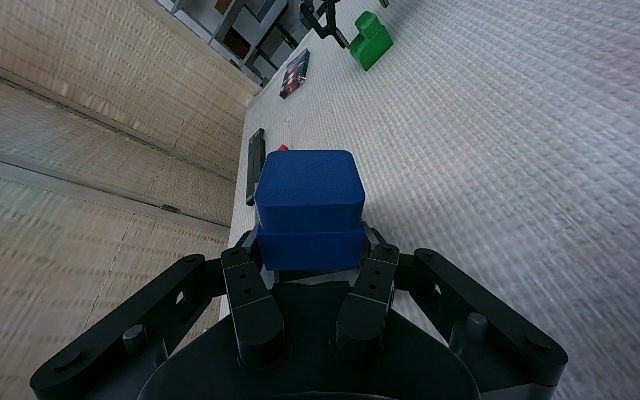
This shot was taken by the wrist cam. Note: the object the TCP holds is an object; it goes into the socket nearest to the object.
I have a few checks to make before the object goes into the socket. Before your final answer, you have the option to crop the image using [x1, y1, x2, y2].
[230, 70, 450, 290]
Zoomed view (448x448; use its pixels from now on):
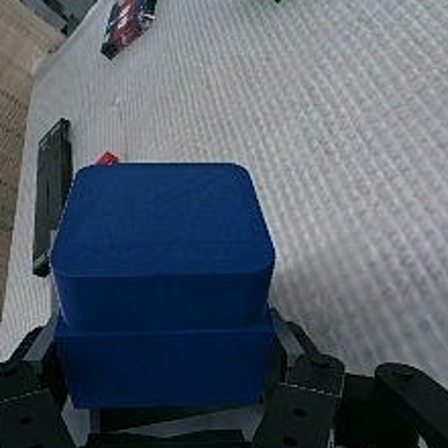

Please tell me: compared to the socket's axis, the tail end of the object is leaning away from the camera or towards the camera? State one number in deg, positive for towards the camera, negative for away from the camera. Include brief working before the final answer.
If it were straight, the object would be seen about 31° from end-on
It's seen about 40° from end-on
Its tail end leans 40 - 31 = 9° away from the camera, so its leading end points towards the camera
Answer: -9

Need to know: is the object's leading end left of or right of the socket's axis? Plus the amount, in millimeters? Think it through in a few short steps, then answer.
Leading end at (166, 334), socket at (165, 342)
Gap along the axis ≈ 7.8 mm
Pushed straight in, it lands at (166, 344)
Its miss has a component of 1.1 px right
Scale that way ≈ 2.46 px/mm
Offset = 1.1 / 2.46 = 0.4 mm
Answer: 0.4 mm right

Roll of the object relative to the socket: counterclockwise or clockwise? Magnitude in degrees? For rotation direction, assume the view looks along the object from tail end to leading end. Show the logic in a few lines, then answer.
Across its leading end, its midline runs from (85, 336) to (245, 332)
Matched to the socket, that would run from (85, 346) to (243, 323)
So it's rolled about 9° clockwise
Answer: 9° clockwise

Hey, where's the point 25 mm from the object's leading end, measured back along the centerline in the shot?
(165, 288)

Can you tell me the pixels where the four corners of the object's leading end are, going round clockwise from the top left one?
(95, 281), (235, 278), (259, 403), (73, 409)

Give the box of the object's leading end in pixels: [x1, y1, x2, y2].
[73, 278, 259, 409]

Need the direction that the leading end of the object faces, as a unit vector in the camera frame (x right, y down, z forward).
[-0.01, 0.76, 0.65]

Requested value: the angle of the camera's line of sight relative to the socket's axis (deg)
30

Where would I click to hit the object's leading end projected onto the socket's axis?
(165, 332)
